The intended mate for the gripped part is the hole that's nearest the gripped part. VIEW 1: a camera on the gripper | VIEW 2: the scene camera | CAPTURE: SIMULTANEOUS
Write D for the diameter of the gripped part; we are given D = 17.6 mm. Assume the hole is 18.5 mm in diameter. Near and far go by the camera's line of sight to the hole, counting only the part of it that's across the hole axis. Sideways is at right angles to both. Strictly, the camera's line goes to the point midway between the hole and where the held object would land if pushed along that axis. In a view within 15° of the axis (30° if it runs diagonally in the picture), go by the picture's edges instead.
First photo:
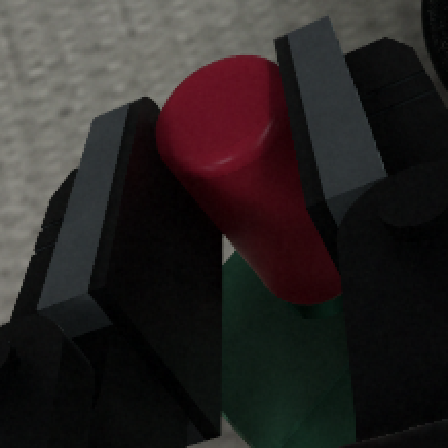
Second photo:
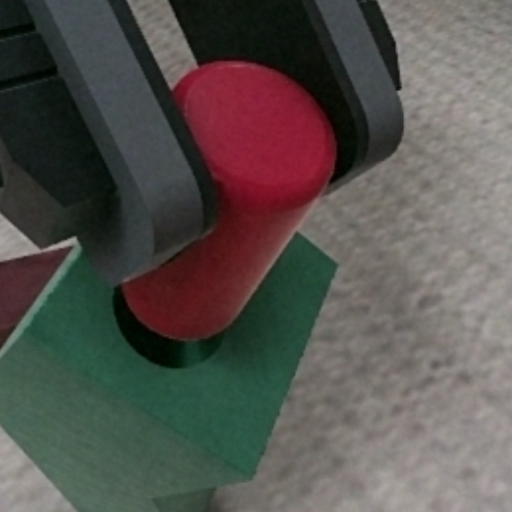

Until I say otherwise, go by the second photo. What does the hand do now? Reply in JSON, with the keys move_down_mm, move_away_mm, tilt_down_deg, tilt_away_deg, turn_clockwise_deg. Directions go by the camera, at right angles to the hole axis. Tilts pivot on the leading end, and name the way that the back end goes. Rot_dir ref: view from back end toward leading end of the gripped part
{"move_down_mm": 1.7, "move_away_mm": -0.2, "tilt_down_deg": 13, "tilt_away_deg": 7, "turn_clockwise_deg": 0}
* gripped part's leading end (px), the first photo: x=317, y=256
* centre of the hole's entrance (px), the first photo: x=332, y=268
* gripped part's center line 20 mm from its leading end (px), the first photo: x=266, y=180
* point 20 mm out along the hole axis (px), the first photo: x=260, y=187
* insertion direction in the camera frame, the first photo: [0.55, 0.59, 0.60]
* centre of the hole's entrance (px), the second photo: x=172, y=307
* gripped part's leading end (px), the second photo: x=182, y=286
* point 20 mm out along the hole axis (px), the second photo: x=242, y=258
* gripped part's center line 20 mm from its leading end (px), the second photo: x=218, y=208
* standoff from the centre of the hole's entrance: 5.2 mm
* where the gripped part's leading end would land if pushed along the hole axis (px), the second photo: x=166, y=298
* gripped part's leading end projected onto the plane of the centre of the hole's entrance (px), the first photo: x=334, y=275
